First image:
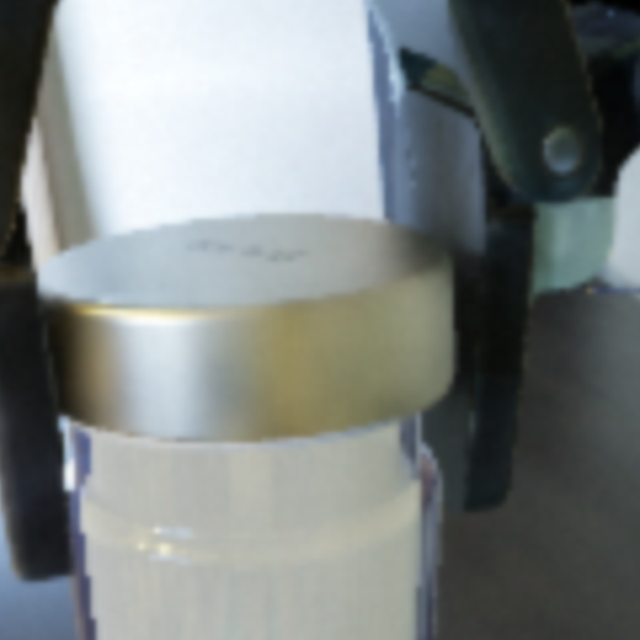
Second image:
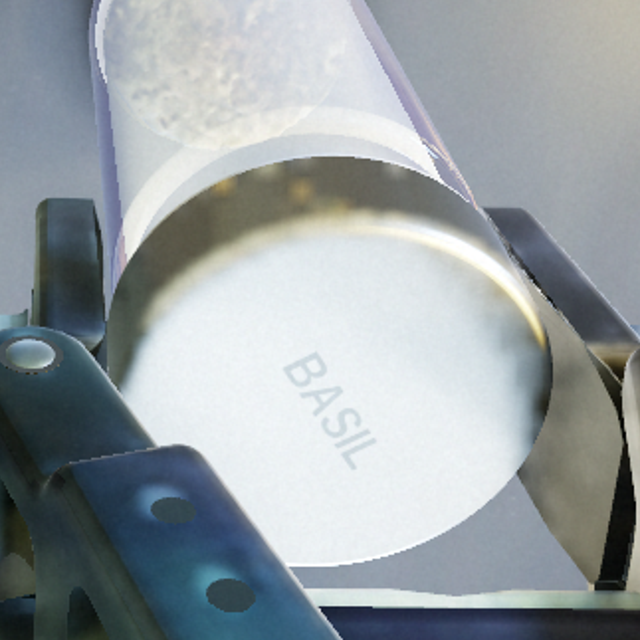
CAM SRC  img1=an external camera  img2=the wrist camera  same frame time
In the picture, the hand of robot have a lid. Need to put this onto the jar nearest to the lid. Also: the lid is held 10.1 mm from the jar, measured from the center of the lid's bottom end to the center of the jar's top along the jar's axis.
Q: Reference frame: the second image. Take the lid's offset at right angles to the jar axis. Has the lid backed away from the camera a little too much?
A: No
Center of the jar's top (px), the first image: [247, 457]
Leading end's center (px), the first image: [250, 374]
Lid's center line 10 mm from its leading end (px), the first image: [241, 286]
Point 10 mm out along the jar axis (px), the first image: [241, 373]
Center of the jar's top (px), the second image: [300, 283]
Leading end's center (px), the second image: [309, 328]
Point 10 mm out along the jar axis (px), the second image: [315, 334]
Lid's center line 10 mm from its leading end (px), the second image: [327, 387]
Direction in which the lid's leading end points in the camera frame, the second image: [-0.04, -0.47, 0.88]
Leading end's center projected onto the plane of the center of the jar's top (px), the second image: [294, 276]
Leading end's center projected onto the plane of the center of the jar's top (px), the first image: [256, 459]

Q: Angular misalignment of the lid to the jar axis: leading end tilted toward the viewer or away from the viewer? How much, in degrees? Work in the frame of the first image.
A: Toward, 1°
